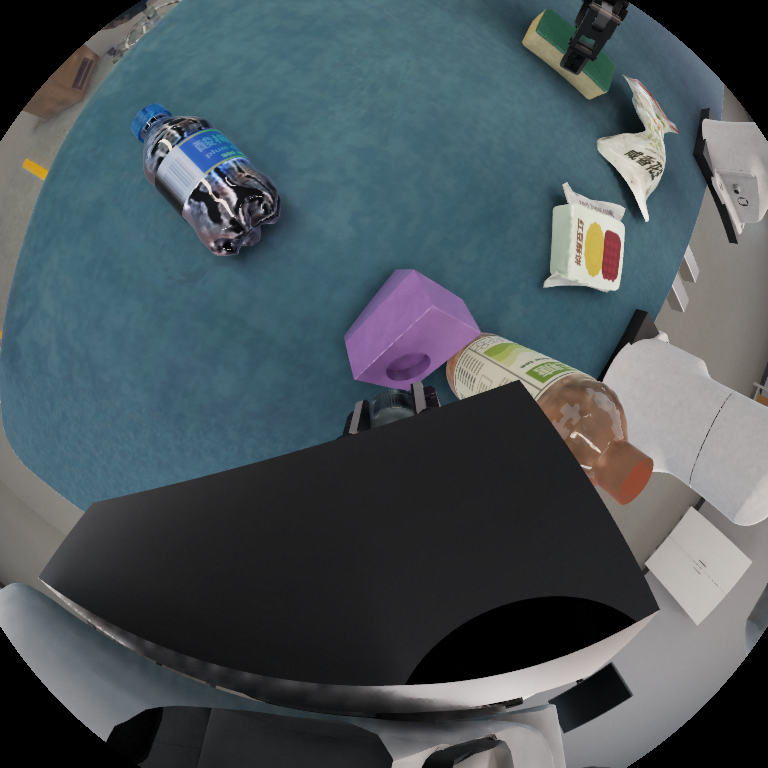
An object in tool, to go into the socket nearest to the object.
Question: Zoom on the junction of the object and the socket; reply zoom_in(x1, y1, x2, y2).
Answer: zoom_in(260, 310, 430, 480)
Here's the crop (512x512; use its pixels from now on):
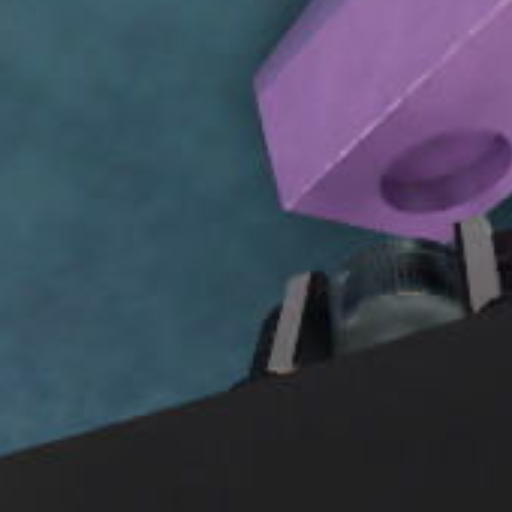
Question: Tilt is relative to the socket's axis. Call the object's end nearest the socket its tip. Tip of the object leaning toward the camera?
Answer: No
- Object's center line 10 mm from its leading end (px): (406, 325)
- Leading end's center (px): (403, 292)
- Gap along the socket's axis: 26 mm
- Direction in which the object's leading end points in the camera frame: [-0.05, -0.64, 0.77]
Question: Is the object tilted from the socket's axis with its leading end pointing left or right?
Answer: Right
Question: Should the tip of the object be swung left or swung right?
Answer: It should be swung left.
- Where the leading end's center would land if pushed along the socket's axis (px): (373, 194)
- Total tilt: 22.1 degrees
